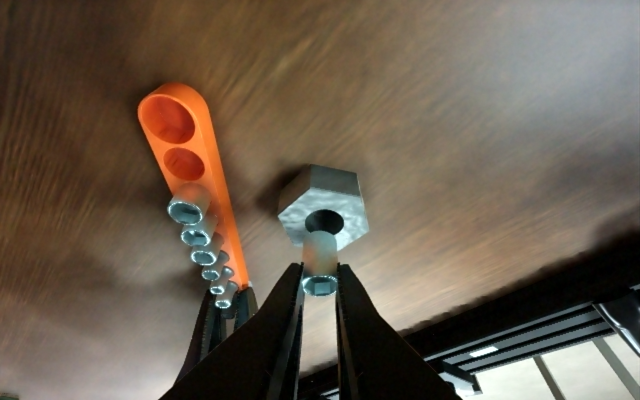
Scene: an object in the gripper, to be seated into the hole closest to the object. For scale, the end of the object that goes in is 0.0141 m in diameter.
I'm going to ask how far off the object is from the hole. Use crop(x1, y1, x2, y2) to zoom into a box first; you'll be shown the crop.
crop(270, 200, 390, 320)
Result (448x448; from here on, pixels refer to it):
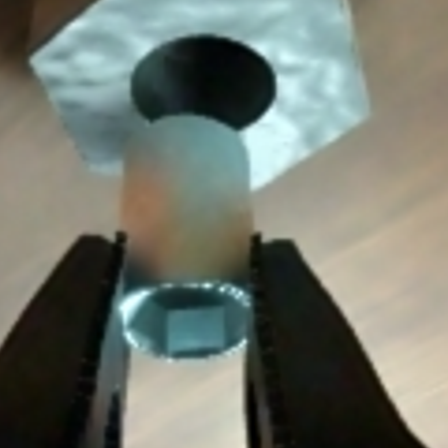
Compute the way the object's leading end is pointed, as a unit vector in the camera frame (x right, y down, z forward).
[0.00, -0.63, 0.78]
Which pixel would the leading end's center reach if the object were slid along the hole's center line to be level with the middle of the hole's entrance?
[186, 124]
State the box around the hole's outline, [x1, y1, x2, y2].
[130, 34, 277, 138]
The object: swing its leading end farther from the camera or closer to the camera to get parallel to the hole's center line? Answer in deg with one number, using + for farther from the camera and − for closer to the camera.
-1
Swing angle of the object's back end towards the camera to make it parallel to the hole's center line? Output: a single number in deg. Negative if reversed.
-1
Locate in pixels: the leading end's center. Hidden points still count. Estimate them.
[186, 156]
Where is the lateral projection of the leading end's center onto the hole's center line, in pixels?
[204, 120]
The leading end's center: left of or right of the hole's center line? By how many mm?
2.0 mm left
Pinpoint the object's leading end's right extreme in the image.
[249, 155]
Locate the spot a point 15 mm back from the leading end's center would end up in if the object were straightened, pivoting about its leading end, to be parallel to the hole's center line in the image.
[186, 272]
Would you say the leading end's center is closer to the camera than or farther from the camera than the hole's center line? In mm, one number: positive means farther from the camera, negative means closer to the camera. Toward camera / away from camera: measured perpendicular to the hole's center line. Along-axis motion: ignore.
5.7
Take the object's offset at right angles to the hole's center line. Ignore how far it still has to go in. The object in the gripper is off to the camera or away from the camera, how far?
Away from the camera, 5.7 mm.
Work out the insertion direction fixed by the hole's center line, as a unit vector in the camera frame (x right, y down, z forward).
[0.00, -0.65, 0.76]
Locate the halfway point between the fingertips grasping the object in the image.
[187, 290]
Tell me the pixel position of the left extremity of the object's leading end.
[123, 156]
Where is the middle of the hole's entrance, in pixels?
[203, 89]
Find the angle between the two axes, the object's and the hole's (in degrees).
1
